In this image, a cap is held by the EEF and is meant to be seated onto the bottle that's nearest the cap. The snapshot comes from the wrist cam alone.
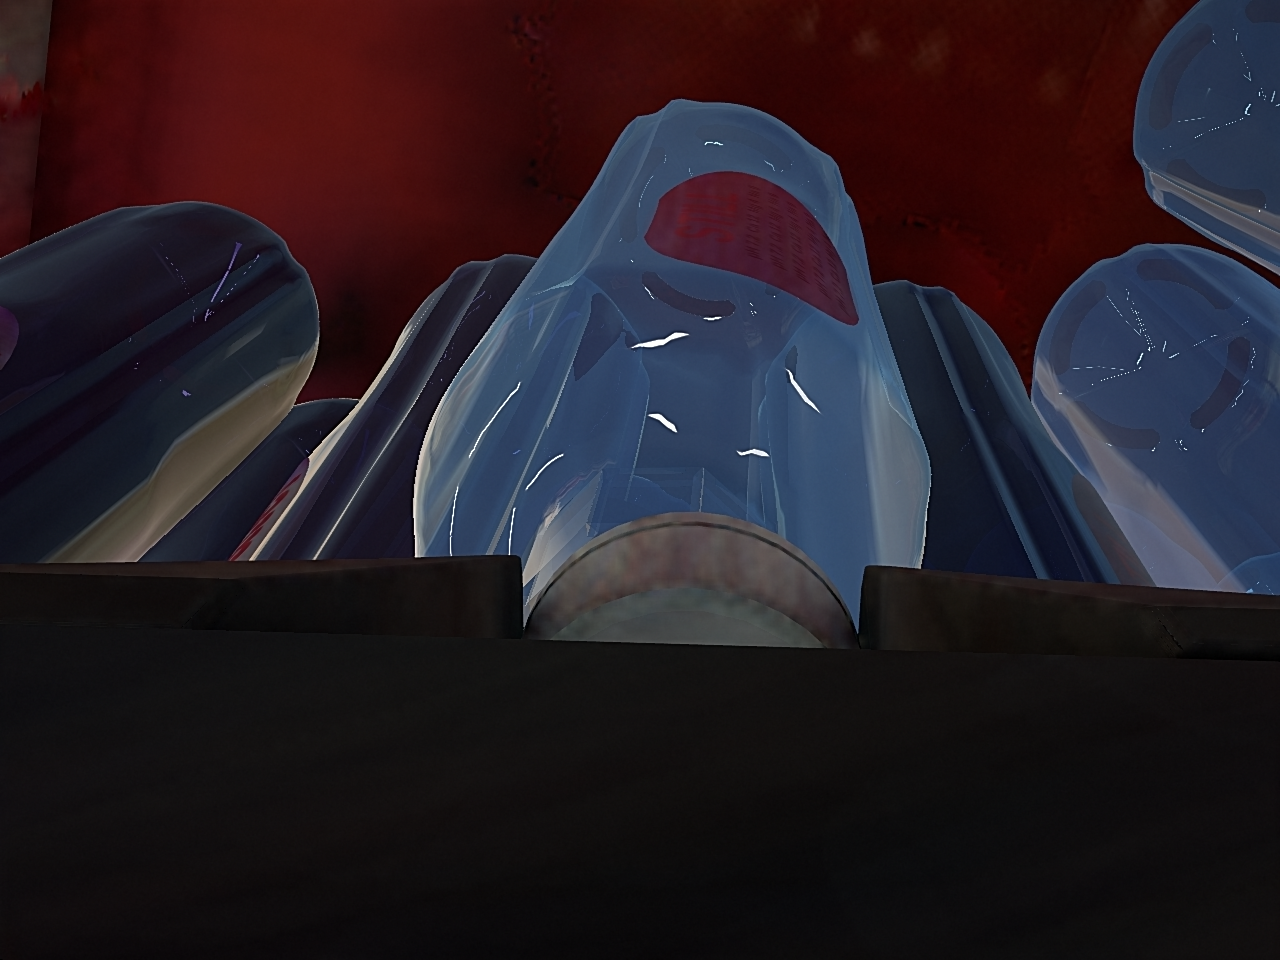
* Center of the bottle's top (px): (647, 645)
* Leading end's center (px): (689, 674)
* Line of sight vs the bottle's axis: 26°
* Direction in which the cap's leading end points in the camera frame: [0.05, -0.26, 0.96]
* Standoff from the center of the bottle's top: 2.4 mm
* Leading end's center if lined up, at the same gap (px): (645, 656)
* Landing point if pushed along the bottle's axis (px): (691, 663)
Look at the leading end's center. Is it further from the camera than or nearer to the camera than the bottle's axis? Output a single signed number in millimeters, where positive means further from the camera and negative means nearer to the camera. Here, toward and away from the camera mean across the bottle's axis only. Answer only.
1.2
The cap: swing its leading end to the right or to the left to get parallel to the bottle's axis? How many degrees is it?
Right, 1°
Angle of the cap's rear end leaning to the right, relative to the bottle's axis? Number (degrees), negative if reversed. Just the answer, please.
1
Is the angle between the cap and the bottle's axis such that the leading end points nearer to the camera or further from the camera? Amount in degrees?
Further, 4°
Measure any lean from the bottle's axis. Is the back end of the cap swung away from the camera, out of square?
No
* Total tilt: 5°
